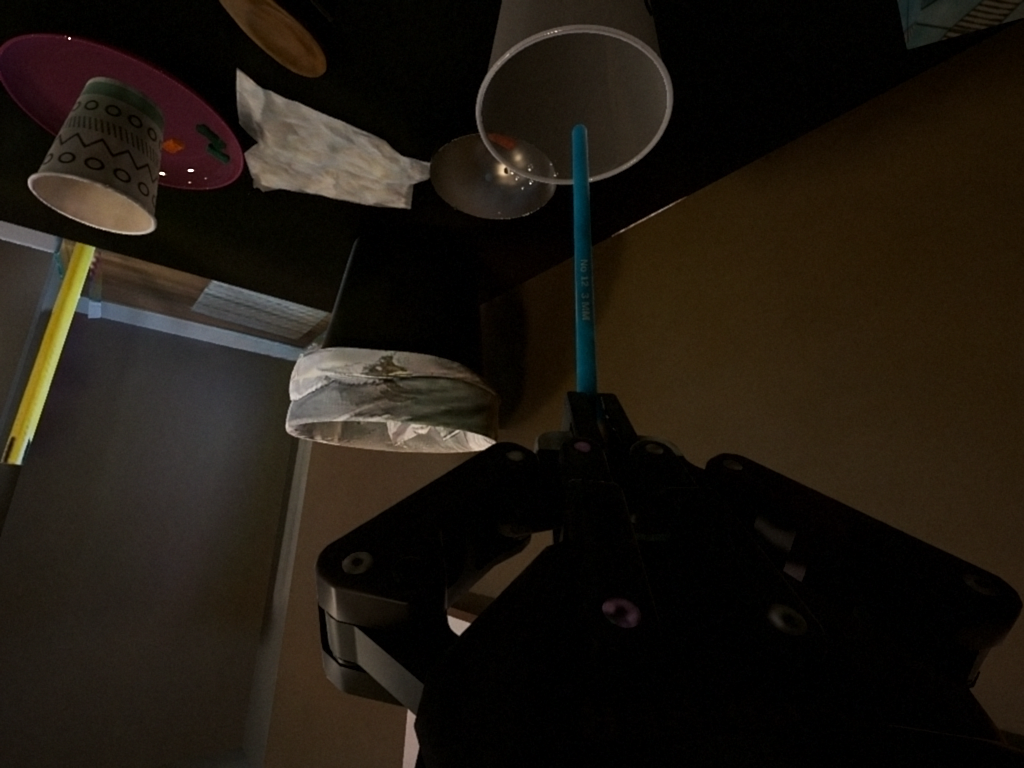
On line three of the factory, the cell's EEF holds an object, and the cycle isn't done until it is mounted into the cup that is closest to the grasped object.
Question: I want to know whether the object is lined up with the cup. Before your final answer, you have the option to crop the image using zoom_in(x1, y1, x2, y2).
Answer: zoom_in(310, 0, 730, 420)
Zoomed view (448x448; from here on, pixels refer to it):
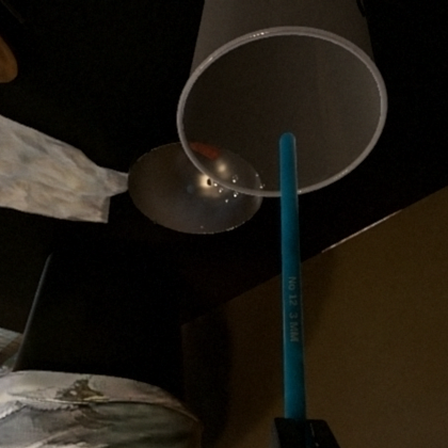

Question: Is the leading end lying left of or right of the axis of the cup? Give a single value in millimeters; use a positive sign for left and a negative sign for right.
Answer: -3.8

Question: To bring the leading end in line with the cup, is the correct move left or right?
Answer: Left

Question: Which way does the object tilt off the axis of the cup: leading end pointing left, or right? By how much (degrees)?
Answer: Left, 1.3°

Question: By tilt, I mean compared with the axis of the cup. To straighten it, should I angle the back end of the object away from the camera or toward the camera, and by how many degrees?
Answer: Away from the camera, 12.2 degrees

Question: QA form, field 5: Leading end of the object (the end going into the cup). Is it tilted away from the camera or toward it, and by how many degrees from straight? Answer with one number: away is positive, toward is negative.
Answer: 12.2°
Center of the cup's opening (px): (279, 129)
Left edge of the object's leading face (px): (279, 139)
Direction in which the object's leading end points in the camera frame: [0.05, -0.89, 0.46]
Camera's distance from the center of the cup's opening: 28.0 cm
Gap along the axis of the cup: 5.8 mm
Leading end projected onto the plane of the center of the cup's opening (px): (287, 128)
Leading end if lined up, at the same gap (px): (279, 139)
